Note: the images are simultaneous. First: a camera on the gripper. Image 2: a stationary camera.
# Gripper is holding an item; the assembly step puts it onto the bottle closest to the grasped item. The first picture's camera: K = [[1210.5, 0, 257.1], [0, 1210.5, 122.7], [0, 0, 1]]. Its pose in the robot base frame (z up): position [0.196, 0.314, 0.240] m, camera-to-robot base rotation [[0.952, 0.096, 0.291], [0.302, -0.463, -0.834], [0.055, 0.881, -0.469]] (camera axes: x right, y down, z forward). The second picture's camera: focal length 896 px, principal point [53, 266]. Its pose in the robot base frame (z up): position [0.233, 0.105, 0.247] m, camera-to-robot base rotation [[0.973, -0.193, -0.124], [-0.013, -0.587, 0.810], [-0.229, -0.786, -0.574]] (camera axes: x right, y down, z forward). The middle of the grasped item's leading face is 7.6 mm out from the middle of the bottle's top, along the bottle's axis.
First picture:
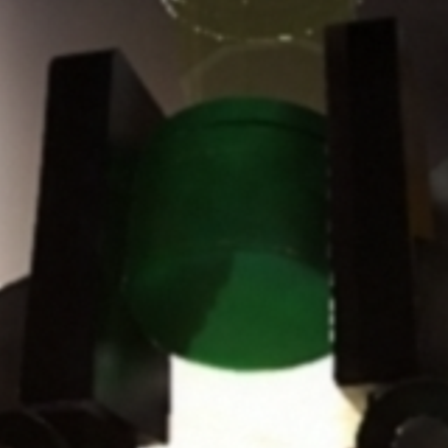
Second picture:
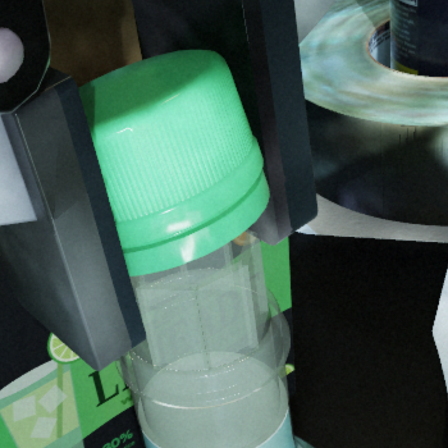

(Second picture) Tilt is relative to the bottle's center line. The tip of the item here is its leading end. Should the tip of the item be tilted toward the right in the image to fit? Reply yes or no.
no

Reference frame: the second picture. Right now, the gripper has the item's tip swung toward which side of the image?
Right

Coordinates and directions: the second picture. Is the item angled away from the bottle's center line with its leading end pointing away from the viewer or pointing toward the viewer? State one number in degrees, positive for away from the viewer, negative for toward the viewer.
-10

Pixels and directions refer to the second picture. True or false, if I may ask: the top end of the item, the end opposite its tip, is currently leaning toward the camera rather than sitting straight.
False

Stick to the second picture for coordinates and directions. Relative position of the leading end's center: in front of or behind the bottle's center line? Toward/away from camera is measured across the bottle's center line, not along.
In front

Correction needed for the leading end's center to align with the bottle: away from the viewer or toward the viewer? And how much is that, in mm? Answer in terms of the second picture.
Away, 5.6 mm
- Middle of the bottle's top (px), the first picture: [271, 87]
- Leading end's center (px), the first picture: [253, 171]
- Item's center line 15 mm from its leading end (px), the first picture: [245, 286]
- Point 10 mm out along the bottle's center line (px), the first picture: [277, 169]
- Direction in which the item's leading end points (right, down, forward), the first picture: [0.05, -0.75, 0.65]
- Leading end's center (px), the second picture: [173, 222]
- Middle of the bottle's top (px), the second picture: [182, 244]
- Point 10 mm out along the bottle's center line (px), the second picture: [171, 183]
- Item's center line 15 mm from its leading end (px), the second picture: [131, 116]
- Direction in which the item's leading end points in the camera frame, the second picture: [0.39, 0.83, 0.39]
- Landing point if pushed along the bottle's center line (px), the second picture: [182, 270]
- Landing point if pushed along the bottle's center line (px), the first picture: [249, 111]

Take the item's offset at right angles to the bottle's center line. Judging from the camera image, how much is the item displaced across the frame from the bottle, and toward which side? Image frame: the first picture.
2.6 mm toward the left

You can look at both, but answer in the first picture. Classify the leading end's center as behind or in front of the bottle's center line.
Behind

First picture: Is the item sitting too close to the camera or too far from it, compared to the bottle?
Too far
